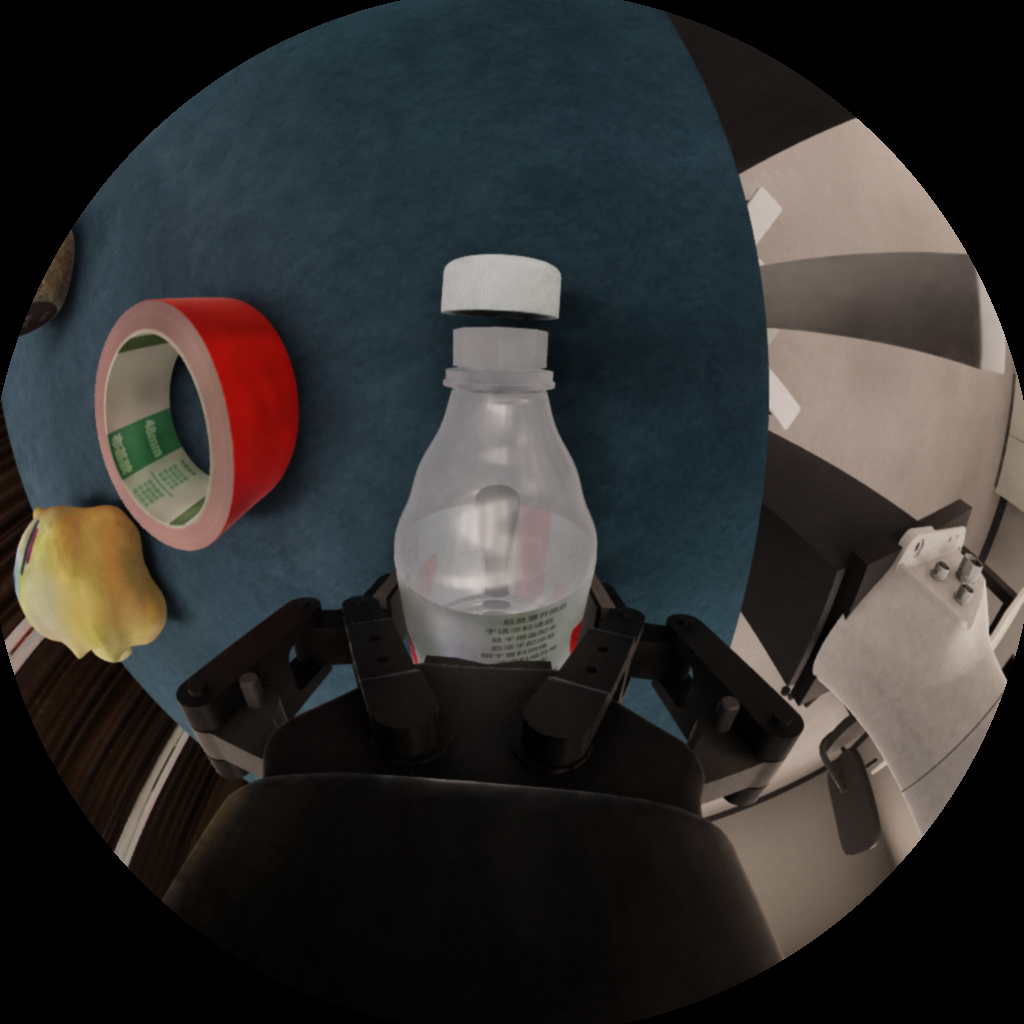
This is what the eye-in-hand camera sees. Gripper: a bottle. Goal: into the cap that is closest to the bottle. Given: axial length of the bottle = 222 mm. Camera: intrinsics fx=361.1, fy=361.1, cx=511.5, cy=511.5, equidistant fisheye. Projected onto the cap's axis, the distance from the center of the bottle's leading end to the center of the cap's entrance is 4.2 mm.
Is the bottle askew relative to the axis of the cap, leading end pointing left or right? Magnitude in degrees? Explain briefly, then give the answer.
Leading end at [500, 329]
50 mm back along its center line: [496, 492]
If it were straight, that would be at [492, 491]
The difference has a component of 3.9 px right
At about 3.15 px/mm, that's 3.9 / 3.15 = 1.2 mm
Its tail end leans asin(1.2 / 50) = 1° that way, so its leading end points left
Answer: left, 1°
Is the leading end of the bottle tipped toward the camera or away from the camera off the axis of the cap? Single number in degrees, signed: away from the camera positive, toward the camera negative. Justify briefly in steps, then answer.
If it were straight, the bottle would be seen about 89° from end-on
It's seen about 87° from end-on
Its tail end leans 89 - 87 = 2° toward the camera, so its leading end points away from the camera
Answer: 2
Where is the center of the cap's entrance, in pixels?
[499, 314]
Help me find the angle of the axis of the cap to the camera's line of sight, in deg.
86°
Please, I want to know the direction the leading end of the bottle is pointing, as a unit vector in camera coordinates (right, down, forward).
[0.04, -0.90, -0.44]
